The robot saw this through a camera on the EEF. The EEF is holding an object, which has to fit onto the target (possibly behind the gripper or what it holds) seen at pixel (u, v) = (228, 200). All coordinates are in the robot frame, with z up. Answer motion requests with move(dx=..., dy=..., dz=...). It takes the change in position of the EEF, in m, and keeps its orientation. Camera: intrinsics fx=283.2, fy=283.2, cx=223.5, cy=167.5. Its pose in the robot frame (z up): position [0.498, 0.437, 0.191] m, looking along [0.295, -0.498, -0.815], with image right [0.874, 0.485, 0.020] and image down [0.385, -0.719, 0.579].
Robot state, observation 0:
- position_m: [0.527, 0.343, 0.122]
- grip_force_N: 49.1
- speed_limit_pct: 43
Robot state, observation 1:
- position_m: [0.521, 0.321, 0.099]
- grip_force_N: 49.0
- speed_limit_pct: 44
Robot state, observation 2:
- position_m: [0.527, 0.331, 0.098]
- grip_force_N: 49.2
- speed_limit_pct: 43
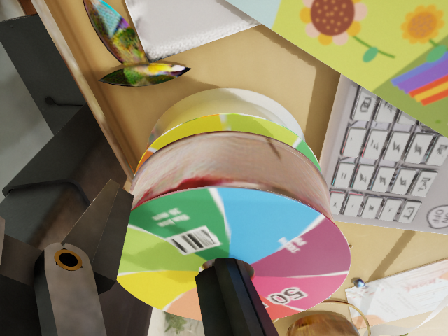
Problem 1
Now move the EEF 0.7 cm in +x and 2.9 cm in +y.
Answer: move(dx=0.007, dy=0.029, dz=0.000)

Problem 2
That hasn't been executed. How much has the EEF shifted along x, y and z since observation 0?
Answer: [0.000, -0.012, -0.024]

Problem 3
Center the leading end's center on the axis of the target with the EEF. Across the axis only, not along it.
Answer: move(dx=0.005, dy=-0.008, dz=0.000)
